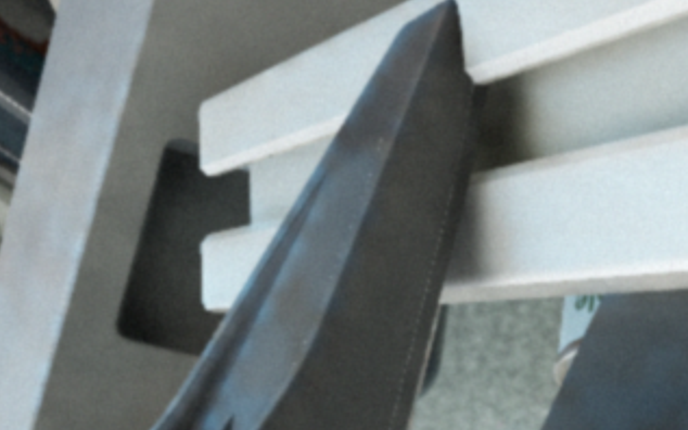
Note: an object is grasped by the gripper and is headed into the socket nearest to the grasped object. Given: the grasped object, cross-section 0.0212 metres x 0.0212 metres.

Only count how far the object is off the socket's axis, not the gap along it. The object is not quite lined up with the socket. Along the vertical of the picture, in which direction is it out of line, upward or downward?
Upward

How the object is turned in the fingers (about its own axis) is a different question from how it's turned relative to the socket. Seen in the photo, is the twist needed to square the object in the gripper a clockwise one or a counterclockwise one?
It's a clockwise twist.

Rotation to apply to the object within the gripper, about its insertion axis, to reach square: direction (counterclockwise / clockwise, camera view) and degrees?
clockwise, 16°

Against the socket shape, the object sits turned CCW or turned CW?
CCW
